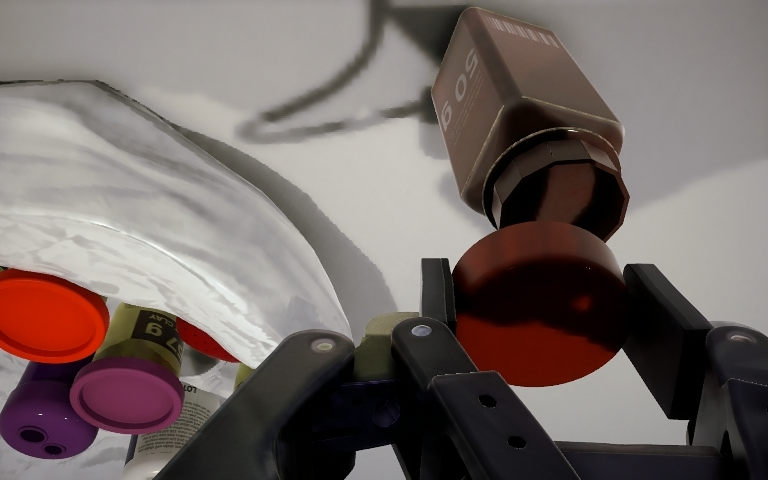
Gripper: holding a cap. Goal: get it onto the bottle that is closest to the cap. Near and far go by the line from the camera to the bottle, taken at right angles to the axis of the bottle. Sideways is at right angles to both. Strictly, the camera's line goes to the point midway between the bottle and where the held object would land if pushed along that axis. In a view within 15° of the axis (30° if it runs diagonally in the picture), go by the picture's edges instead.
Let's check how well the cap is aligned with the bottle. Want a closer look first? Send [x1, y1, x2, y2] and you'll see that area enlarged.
[290, 10, 730, 450]
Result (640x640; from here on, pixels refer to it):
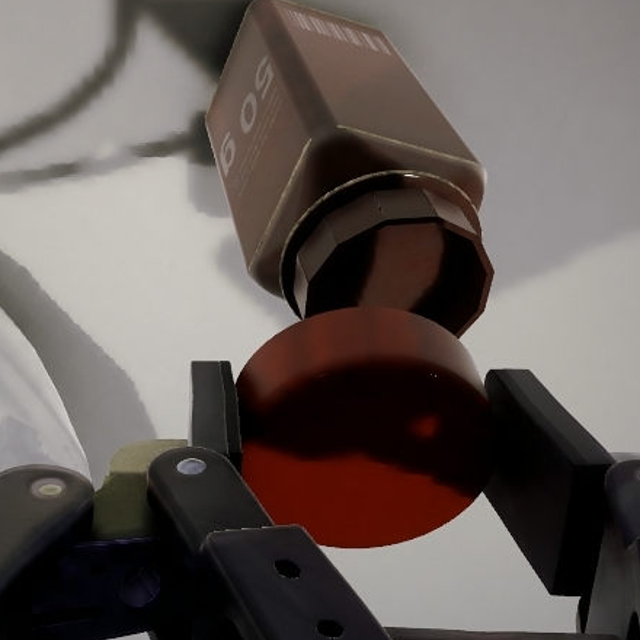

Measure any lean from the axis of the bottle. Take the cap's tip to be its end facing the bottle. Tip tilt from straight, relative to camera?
7° away from the camera.

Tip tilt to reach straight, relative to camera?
7° toward the camera.

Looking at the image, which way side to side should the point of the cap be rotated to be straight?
Left

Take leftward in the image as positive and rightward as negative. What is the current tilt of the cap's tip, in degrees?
-4°
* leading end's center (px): x=353, y=408
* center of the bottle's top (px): x=398, y=298
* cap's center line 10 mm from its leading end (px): x=361, y=445
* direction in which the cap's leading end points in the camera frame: [0.05, -0.57, 0.82]
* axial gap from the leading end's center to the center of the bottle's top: 26 mm
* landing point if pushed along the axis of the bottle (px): x=320, y=317
